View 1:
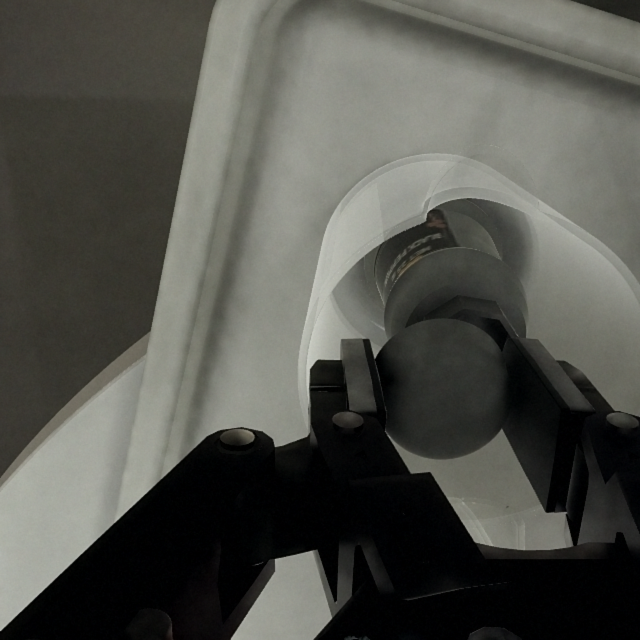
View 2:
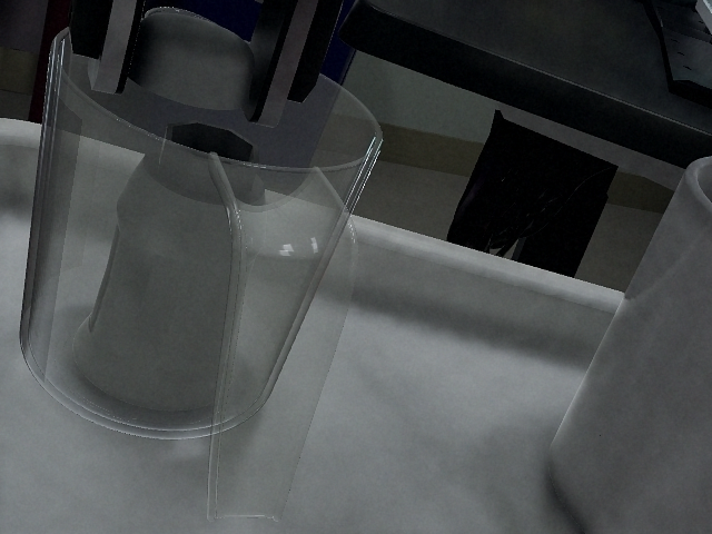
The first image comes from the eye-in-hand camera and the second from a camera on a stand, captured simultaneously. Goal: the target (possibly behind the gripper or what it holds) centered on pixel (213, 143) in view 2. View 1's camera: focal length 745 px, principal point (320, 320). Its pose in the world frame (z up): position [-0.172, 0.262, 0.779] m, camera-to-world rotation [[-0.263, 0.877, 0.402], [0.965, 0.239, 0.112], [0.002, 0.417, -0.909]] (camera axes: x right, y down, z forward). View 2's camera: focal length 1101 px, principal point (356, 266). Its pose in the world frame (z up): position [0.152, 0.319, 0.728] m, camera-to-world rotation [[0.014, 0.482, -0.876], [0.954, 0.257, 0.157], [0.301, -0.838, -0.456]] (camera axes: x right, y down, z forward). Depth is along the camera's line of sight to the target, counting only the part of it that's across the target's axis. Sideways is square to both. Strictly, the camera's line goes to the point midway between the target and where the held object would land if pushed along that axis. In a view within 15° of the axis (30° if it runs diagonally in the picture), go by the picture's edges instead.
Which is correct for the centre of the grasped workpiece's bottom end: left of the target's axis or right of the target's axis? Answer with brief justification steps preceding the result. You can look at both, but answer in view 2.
Leading end at (186, 81), target at (213, 143)
Gap along the axis ≈ 14.4 mm
Pushed straight on, it lands at (172, 135)
Its miss has a component of 41.4 px left
Scale that way ≈ 4.13 px/mm
Offset = 41.4 / 4.13 = 10.0 mm
So: Left
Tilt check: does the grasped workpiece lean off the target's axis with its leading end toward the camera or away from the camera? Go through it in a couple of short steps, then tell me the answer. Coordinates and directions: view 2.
Leading end at (186, 81)
10 mm back along its center line: (196, 42)
If it were straight, that would be at (195, 42)
The difference has a component of 0.4 px away from the camera
At about 1.38 px/mm, that's 0.4 / 1.38 = 0.3 mm
Its tail end leans asin(0.3 / 10) = 2° that way, so its leading end points toward the camera
So: Toward
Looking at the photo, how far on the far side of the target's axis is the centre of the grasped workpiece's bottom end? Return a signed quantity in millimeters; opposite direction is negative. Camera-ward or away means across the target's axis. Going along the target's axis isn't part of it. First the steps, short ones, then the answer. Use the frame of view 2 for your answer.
View 2: leading end at (186, 81), target at (213, 143)
View 1: leading end at (437, 382), target at (470, 355)
Let g be the gap along the axis, d the offset away from view 2's camera, and s the offset to the right in view 2
s ≈ -10.0 mm
In view 2 it looks 12.4 mm out along the axis: 0.92 g + 0.4 d + 0.01 s = 12.4
In view 1 it looks 3.0 mm out along the axis: 0.49 g - 0.68 d + 0.54 s = 3.0
Solving: g = 14.4 mm, d = -2.0 mm
So: -2.0
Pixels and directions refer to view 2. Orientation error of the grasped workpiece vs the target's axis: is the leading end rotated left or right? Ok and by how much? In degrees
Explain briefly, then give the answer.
Leading end at (186, 81)
10 mm back along its center line: (196, 42)
If it were straight, that would be at (195, 42)
The difference has a component of 0.8 px right
At about 4.35 px/mm, that's 0.8 / 4.35 = 0.2 mm
Its tail end leans asin(0.2 / 10) = 1° that way, so its leading end points left
So: Left, 1°
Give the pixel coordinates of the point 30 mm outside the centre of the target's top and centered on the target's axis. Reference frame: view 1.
(498, 422)
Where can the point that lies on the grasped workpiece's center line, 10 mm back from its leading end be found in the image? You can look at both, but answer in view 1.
(445, 404)
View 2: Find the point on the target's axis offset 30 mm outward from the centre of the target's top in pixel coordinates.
(244, 29)
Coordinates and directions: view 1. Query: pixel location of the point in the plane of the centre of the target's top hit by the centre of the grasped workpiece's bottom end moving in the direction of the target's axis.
(429, 352)
